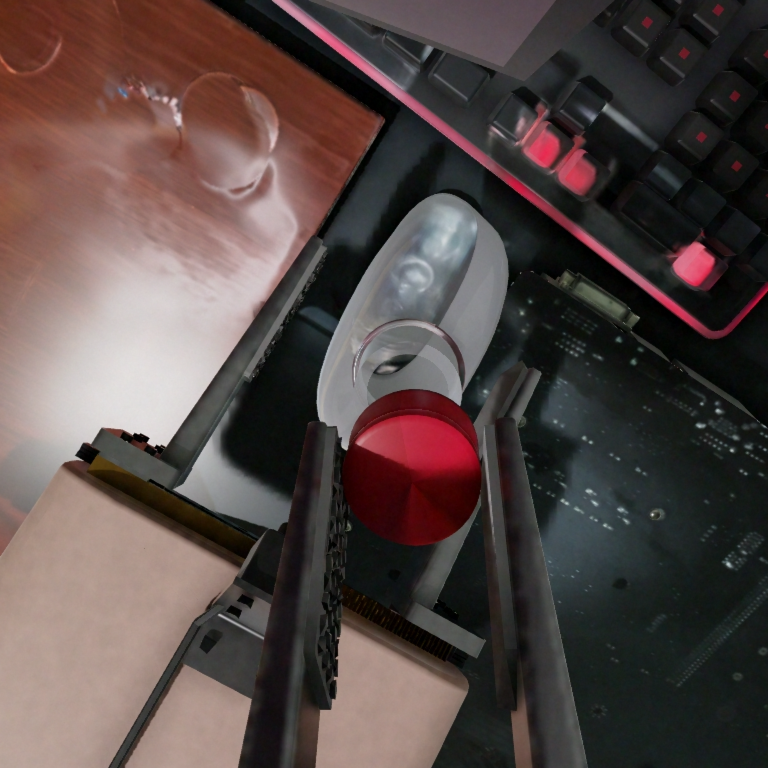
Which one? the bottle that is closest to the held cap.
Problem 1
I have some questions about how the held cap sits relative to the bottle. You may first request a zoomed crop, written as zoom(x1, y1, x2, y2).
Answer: zoom(290, 270, 600, 580)
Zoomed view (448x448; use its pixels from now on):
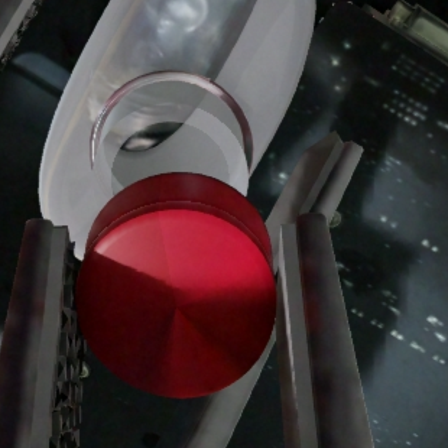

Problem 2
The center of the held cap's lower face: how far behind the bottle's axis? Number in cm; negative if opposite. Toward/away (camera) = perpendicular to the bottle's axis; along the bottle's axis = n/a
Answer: +1.3

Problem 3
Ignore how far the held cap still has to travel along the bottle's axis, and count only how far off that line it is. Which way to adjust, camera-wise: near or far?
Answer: Near.

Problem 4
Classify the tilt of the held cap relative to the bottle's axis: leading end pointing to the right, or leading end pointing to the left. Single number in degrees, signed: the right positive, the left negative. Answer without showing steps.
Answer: +1

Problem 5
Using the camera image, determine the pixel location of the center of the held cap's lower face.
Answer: [179, 262]

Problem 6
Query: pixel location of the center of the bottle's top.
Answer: [170, 179]

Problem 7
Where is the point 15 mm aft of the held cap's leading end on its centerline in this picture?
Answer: [177, 299]

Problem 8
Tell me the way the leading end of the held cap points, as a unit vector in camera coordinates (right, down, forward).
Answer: [0.06, -0.27, 0.96]

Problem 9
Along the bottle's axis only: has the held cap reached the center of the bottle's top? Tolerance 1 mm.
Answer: no

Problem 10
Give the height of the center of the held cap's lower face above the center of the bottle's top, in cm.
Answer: 0.3 cm

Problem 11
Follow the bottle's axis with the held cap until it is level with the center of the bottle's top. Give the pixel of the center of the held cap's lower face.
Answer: [179, 255]
